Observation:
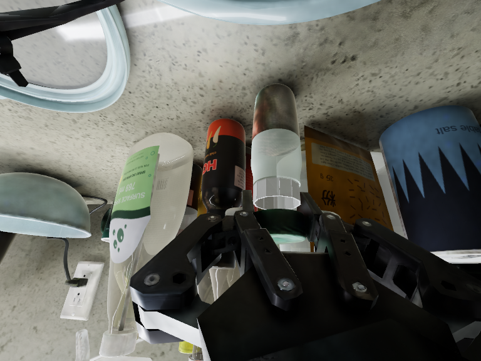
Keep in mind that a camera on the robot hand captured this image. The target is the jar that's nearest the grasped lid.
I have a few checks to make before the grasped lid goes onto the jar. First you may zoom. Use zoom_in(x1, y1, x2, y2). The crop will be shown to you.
zoom_in(220, 150, 320, 250)
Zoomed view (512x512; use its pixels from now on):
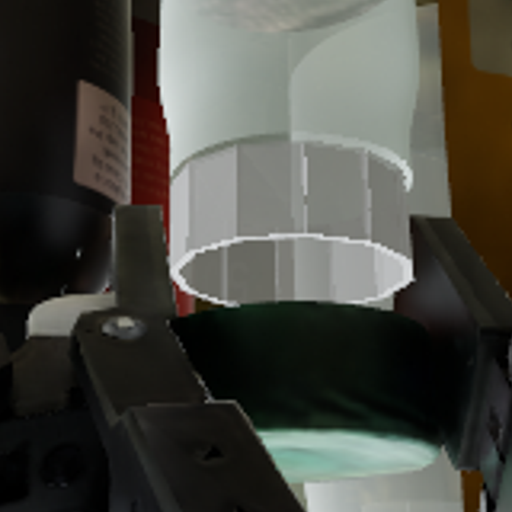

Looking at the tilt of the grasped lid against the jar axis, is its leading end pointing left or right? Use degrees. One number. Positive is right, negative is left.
-1.7

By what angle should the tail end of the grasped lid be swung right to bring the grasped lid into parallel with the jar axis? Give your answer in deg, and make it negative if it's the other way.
-1.7

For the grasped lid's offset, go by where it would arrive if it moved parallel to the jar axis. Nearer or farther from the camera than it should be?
farther

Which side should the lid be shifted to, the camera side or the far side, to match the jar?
The camera side, 3.2 mm.

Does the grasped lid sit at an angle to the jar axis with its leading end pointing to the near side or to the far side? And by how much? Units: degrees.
0.9° to the far side

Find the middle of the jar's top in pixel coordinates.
(290, 275)

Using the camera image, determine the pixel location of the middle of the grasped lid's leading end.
(287, 341)

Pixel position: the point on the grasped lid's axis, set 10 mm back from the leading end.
(290, 409)

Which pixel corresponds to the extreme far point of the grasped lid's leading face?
(288, 377)

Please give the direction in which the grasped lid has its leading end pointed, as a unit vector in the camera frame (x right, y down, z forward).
[0.02, -0.90, 0.43]

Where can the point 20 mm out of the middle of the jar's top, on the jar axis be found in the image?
(294, 410)

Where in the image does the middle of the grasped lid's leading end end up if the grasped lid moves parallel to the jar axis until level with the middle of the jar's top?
(285, 282)
